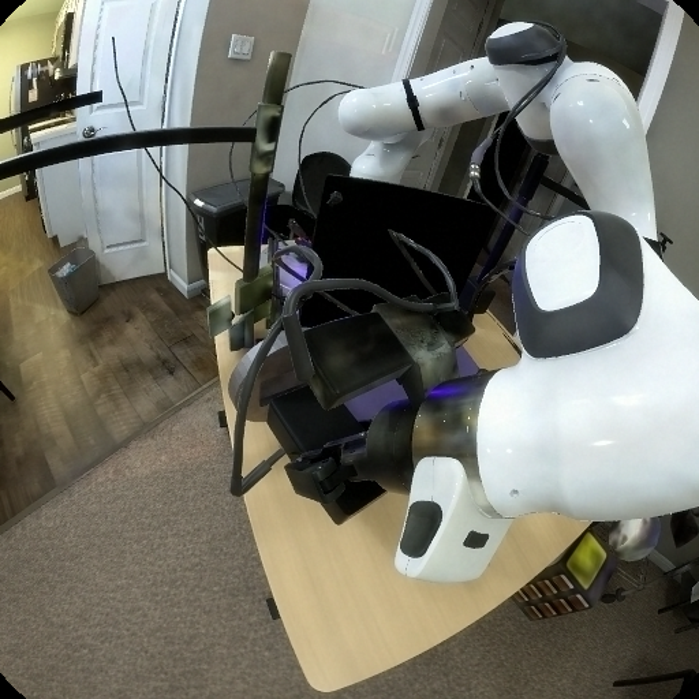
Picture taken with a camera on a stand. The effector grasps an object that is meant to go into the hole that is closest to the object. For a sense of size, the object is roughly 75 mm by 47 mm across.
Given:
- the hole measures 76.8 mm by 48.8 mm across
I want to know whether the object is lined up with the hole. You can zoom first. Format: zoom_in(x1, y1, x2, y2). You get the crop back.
zoom_in(200, 310, 450, 560)
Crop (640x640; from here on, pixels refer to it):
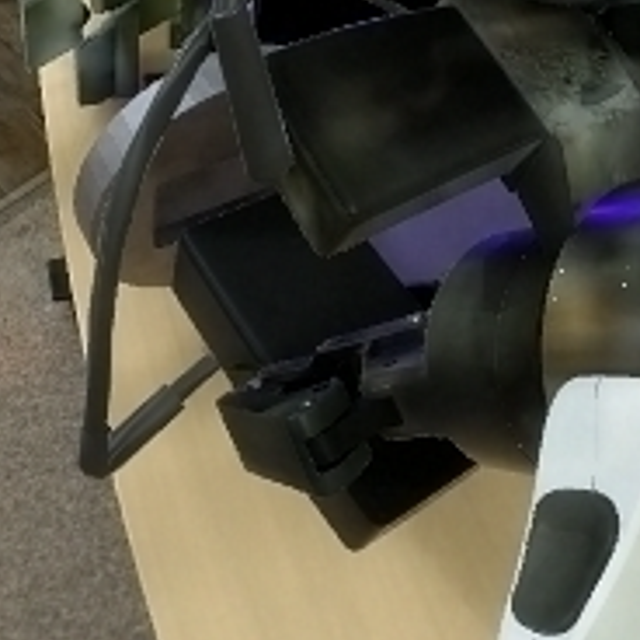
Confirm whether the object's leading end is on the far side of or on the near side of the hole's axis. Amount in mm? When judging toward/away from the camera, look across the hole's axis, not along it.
Can't tell exactly from this view: probably between 4.0 mm to the near side and 9.0 mm to the far side. A closer look or another angle would help.
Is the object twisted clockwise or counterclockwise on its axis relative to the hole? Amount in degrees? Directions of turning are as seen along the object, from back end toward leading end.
3° clockwise
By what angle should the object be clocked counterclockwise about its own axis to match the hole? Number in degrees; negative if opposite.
3
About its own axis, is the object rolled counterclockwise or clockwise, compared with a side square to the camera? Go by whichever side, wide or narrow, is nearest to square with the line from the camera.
clockwise
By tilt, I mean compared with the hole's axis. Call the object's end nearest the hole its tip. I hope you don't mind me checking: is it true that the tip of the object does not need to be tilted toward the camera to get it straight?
Yes
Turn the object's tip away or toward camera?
away
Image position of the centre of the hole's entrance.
(230, 192)
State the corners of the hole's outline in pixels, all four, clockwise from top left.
(155, 184), (309, 131), (293, 197), (153, 251)
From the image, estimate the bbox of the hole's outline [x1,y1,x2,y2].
[153, 131, 309, 251]
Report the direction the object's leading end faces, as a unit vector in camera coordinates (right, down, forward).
[-0.59, -0.68, 0.45]
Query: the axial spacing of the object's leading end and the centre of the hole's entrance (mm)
15.7
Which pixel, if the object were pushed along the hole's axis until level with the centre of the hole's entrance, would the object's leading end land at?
(225, 203)
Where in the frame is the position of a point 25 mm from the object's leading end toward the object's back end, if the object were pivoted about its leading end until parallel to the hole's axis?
(270, 271)
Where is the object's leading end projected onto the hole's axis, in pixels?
(247, 217)
